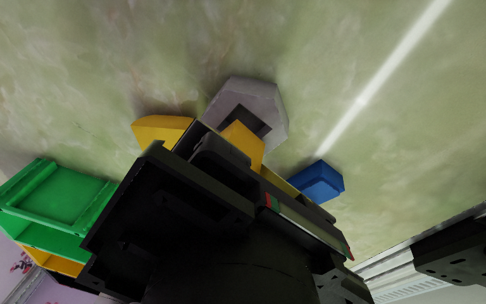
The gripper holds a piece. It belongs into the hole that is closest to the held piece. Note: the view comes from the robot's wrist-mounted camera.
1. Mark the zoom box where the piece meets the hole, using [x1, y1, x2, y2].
[180, 80, 290, 190]
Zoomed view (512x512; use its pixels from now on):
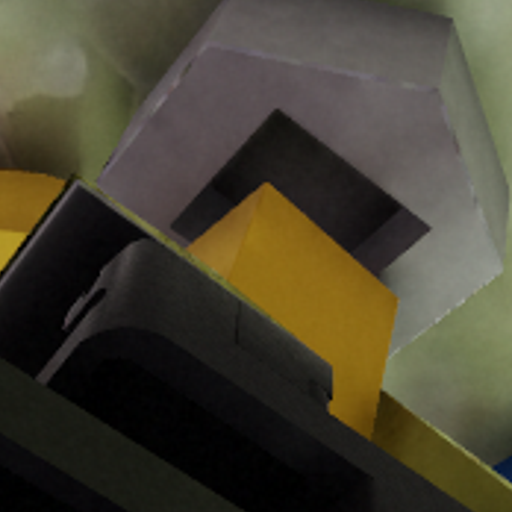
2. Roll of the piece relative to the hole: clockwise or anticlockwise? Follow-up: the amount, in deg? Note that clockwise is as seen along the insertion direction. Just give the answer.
5° clockwise
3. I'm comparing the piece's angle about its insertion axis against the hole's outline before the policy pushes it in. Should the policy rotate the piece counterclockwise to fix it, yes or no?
Yes.
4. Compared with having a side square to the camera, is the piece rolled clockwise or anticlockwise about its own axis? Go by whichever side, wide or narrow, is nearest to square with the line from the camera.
clockwise
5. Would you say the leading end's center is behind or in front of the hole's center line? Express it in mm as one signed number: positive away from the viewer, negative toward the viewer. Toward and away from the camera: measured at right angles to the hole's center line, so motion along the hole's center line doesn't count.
12.1
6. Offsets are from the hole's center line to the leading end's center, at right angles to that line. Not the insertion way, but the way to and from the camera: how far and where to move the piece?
12.1 mm closer to the camera
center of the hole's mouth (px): [296, 227]
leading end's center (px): [274, 286]
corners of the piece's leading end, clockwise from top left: [153, 274], [266, 180], [400, 299], [281, 377]
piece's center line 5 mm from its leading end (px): [268, 304]
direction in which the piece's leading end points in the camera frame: [0.20, -0.66, 0.72]
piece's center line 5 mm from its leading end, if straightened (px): [268, 305]
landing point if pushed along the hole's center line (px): [277, 277]
